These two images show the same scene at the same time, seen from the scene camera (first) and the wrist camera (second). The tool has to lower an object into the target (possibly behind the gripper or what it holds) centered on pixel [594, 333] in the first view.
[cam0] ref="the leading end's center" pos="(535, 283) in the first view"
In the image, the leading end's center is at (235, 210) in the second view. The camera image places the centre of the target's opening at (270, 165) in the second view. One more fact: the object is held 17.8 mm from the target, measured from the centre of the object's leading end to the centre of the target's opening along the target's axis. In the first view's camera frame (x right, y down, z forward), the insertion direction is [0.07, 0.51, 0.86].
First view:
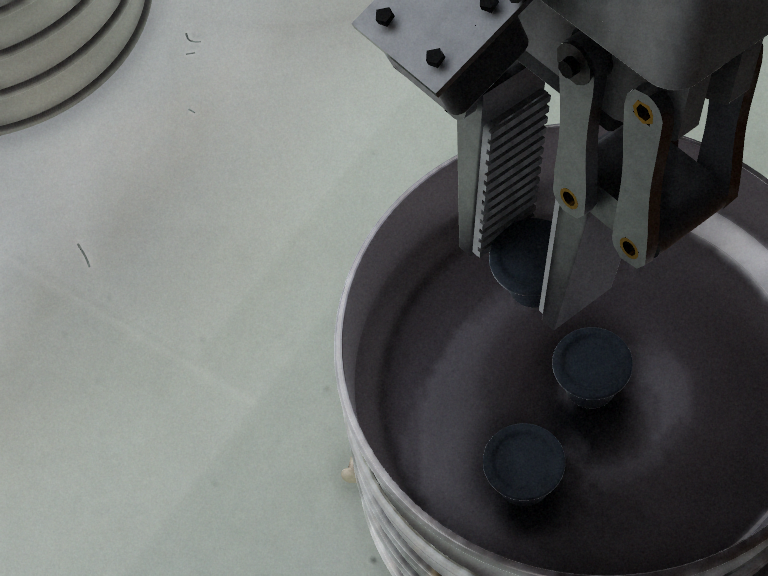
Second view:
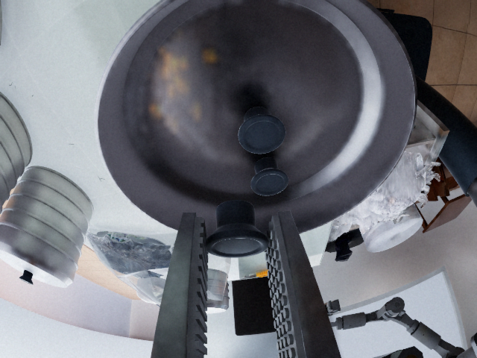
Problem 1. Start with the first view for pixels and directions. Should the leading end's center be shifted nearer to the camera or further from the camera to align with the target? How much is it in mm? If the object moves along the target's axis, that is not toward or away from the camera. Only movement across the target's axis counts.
nearer, 5 mm
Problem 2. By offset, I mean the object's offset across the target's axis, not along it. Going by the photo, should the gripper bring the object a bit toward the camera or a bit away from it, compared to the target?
A bit toward the camera, 5 mm.
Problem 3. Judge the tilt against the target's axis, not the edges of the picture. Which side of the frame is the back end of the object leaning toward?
Left
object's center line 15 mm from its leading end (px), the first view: (533, 258)
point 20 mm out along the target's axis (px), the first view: (597, 299)
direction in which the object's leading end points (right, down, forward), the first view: [0.14, 0.48, 0.87]
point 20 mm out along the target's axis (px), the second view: (279, 200)
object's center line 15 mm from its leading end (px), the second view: (236, 243)
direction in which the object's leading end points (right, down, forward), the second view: [-0.05, -0.78, 0.62]
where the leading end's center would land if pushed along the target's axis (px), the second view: (232, 178)
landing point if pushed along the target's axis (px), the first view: (535, 314)
